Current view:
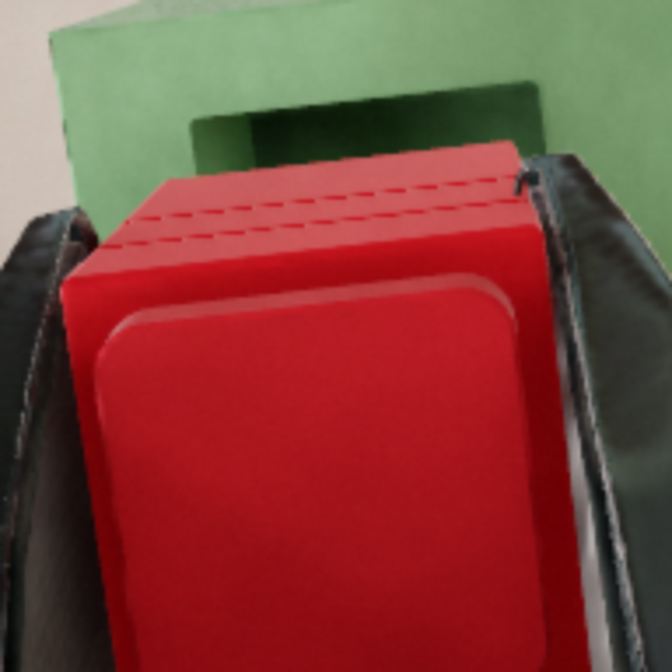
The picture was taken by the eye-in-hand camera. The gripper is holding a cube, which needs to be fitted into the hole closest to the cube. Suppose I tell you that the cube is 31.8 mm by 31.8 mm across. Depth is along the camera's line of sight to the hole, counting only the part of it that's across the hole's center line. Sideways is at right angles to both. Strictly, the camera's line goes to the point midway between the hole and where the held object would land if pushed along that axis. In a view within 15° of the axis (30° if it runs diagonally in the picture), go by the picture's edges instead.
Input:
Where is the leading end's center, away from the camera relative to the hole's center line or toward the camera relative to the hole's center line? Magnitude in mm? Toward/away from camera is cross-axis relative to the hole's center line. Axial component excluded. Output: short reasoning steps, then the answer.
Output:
Leading end at x=358, y=334, hole at x=384, y=271
Gap along the axis ≈ 15.9 mm
Pushed straight in, it lands at x=381, y=286
Its miss has a component of 14.8 px away from the camera
Scale that way ≈ 9.7 px/mm
Offset = 14.8 / 9.7 = 1.5 mm
=> Away, 1.5 mm

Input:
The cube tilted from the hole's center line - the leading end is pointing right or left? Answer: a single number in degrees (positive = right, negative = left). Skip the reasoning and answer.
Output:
-4

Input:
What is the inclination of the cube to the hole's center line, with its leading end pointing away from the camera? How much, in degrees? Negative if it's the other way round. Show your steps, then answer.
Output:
If it were straight, the cube would be seen about 19° from end-on
It's seen about 15° from end-on
Its back end leans 19 - 15 = 4° toward the camera, so its leading end points away from the camera
=> 4
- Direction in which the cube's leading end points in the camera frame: [0.00, -0.12, 0.99]
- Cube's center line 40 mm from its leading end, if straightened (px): x=270, y=517
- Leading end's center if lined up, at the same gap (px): x=361, y=317
